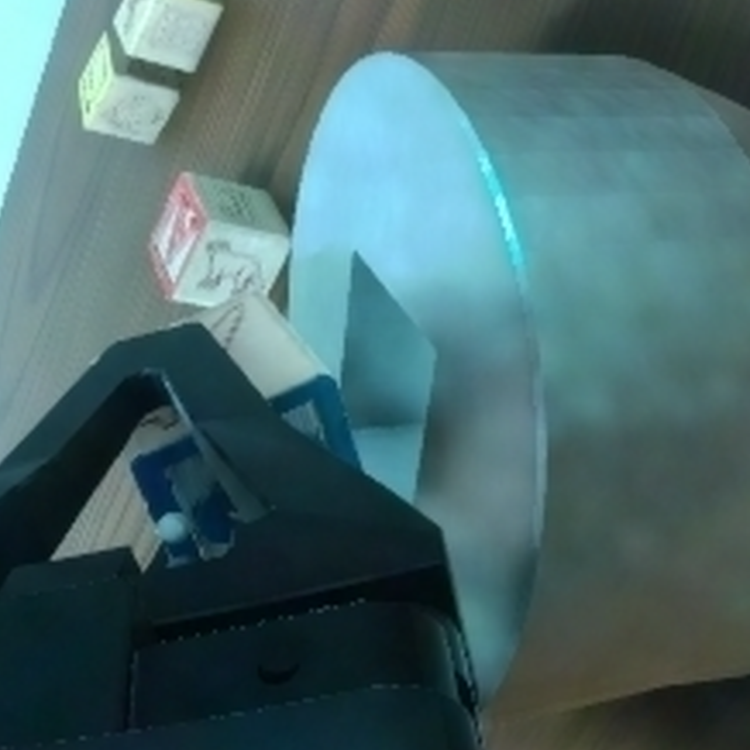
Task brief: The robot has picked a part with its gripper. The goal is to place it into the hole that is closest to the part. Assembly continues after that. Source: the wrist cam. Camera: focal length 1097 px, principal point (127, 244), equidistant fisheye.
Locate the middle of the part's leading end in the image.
(320, 404)
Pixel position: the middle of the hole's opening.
(378, 397)
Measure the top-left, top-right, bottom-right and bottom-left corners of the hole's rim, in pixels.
(353, 247), (436, 351), (402, 558), (334, 433)
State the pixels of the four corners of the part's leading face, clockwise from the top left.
(261, 285), (334, 370), (381, 529), (310, 430)
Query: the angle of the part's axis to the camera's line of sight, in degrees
80°
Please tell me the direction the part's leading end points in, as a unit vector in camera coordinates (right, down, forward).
[0.92, -0.39, 0.07]
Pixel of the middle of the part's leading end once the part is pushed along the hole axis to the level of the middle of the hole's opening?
(379, 399)
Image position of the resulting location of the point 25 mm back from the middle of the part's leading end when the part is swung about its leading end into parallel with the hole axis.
(156, 417)
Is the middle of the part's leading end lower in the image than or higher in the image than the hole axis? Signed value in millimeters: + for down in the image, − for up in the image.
0.2
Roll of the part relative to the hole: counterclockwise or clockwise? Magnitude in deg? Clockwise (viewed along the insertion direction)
Counterclockwise, 2°
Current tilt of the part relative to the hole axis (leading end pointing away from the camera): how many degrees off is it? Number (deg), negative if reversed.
-7
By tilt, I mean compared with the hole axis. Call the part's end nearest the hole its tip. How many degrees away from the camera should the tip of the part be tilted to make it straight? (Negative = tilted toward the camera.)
7°
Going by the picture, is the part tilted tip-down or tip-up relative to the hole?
tip-up
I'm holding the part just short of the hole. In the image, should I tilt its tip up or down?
Down
